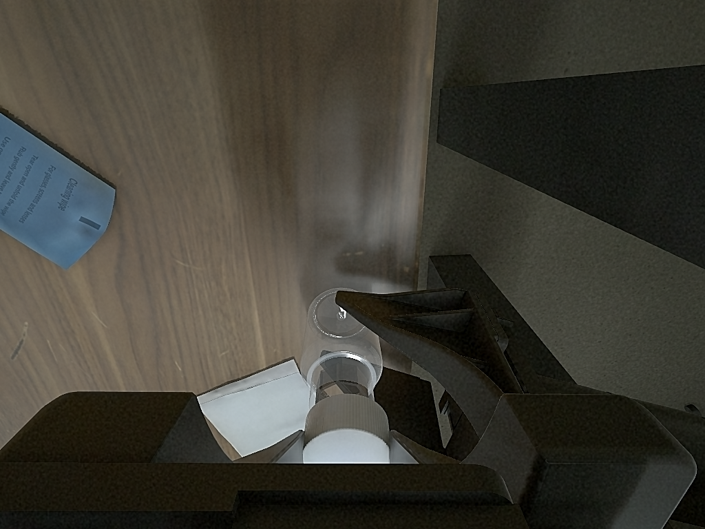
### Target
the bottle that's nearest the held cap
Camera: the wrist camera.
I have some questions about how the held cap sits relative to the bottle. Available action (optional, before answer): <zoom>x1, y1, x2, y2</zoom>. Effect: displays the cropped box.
<zoom>300, 340, 420, 460</zoom>
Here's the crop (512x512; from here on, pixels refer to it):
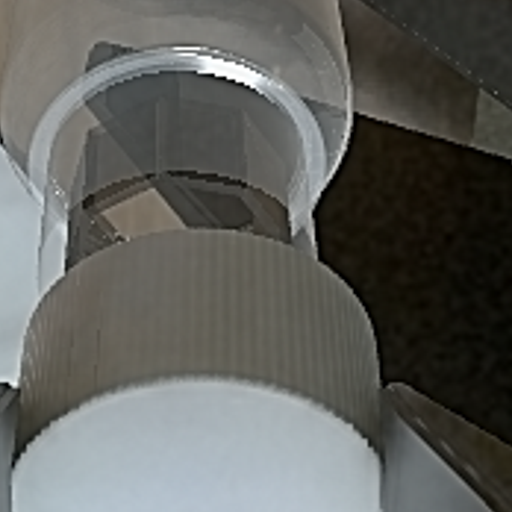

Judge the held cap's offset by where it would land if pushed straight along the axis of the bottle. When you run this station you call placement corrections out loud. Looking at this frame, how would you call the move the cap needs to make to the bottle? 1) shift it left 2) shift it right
1

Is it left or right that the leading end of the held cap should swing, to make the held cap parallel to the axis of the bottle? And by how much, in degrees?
Left, 1.1 deg

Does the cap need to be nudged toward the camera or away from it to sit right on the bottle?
Away from it
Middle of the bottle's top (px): (177, 260)
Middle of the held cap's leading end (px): (199, 358)
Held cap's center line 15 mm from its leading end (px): (198, 489)
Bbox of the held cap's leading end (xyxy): [22, 226, 375, 478]
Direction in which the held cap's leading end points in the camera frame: [-0.01, -0.43, 0.90]
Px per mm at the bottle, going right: 8.7
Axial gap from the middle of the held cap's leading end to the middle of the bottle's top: 15 mm
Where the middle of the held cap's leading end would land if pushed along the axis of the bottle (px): (198, 247)
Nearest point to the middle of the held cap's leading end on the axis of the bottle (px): (177, 372)
